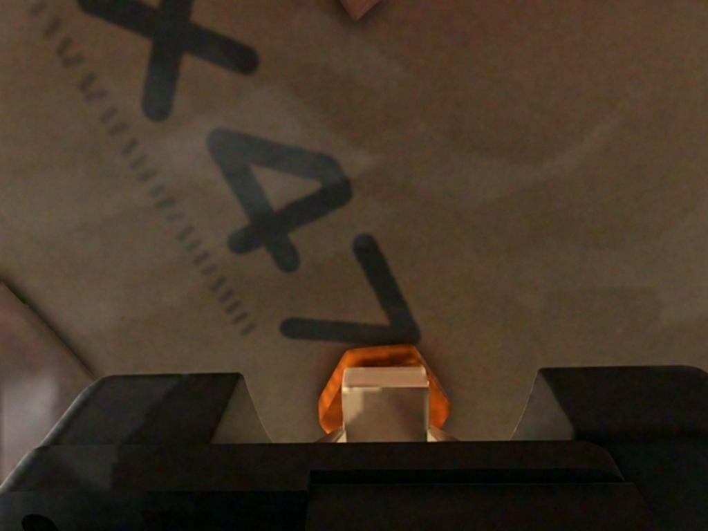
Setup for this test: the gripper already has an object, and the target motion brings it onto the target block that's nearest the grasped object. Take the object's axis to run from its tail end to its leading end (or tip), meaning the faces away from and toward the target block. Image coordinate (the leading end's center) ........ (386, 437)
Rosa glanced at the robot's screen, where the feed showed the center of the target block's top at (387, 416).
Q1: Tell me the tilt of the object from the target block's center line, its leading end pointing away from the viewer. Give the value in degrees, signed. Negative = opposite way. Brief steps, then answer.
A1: Leading end at (386, 437)
10 mm back along its center line: (386, 454)
If it were straight, that would be at (391, 456)
The difference has a component of 3.2 px toward the viewer
At about 2.21 px/mm, that's 3.2 / 2.21 = 1.4 mm
Its tail end leans asin(1.4 / 10) = 8° that way, so its leading end points away from the viewer
=> +8

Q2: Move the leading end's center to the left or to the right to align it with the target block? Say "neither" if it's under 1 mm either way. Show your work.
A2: Leading end at (386, 437), target block at (387, 416)
Gap along the axis ≈ 11.2 mm
Pushed straight on, it lands at (381, 417)
Its miss has a component of 5.7 px to the left
Scale that way ≈ 2.51 px/mm
Offset = 5.7 / 2.51 = 2.3 mm
=> Right

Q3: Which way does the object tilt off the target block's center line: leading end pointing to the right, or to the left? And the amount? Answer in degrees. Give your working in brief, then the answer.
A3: Leading end at (386, 437)
10 mm back along its center line: (386, 454)
If it were straight, that would be at (391, 456)
The difference has a component of 3.6 px to the left
At about 2.84 px/mm, that's 3.6 / 2.84 = 1.3 mm
Its tail end leans asin(1.3 / 10) = 7° that way, so its leading end points to the right
=> Right, 7°

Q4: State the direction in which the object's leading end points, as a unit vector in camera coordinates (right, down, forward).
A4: [0.05, -0.23, 0.97]

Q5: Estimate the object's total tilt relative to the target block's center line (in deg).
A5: 11°
